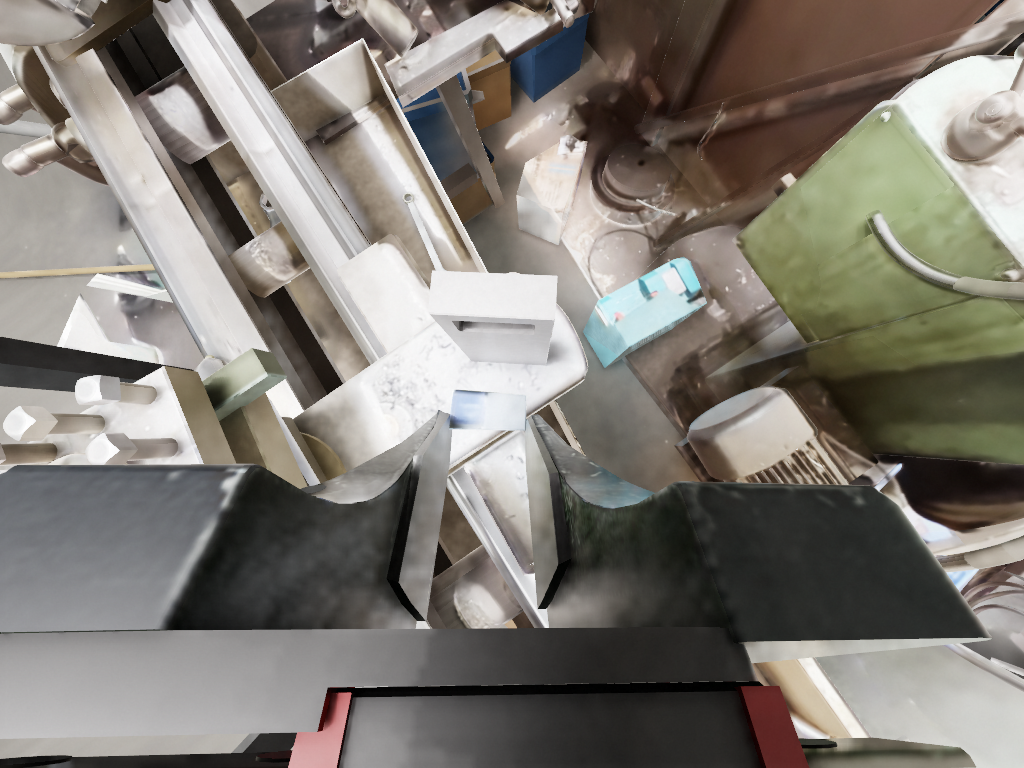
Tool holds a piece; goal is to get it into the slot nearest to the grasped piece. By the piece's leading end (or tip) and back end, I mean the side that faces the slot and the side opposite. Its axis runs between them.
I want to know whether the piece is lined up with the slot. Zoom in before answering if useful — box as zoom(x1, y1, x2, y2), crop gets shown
zoom(400, 290, 590, 480)
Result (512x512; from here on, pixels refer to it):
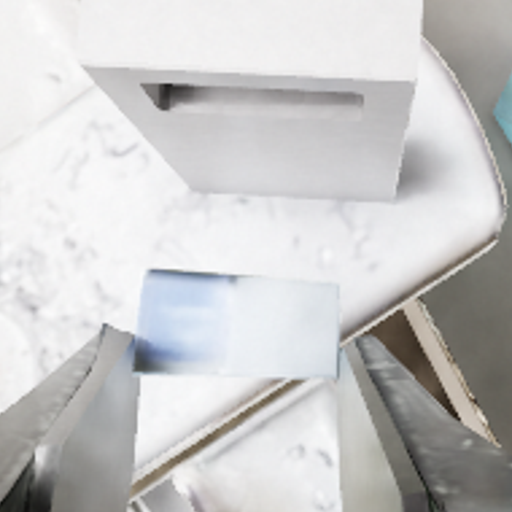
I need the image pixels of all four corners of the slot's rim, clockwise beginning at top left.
x=137, y=82, x=363, y=93, x=363, y=121, x=159, y=111
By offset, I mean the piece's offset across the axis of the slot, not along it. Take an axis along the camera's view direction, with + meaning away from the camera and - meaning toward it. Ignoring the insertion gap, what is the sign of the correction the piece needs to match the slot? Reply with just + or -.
-
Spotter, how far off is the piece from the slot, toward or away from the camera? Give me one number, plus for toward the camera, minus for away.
-11 mm
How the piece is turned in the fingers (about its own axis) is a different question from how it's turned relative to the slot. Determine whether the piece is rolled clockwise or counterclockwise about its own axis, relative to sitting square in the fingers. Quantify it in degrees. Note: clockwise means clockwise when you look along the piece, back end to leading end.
Clockwise, 1°
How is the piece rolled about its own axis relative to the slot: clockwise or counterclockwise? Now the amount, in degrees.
Clockwise, 7°
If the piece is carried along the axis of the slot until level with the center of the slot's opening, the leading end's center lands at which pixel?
x=253, y=122
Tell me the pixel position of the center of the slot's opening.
x=255, y=102
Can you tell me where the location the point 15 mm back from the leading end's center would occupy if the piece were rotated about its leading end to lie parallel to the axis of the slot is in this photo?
x=234, y=378
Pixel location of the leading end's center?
x=242, y=276
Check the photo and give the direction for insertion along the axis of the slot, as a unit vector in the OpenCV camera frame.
[0.07, -0.99, 0.12]
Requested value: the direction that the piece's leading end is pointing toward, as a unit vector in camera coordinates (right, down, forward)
[0.07, -0.99, 0.09]
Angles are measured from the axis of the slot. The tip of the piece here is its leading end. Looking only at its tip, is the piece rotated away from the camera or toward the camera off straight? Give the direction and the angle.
Toward the camera, 2°
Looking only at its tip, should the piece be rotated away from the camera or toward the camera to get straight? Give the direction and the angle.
Away from the camera, 2°
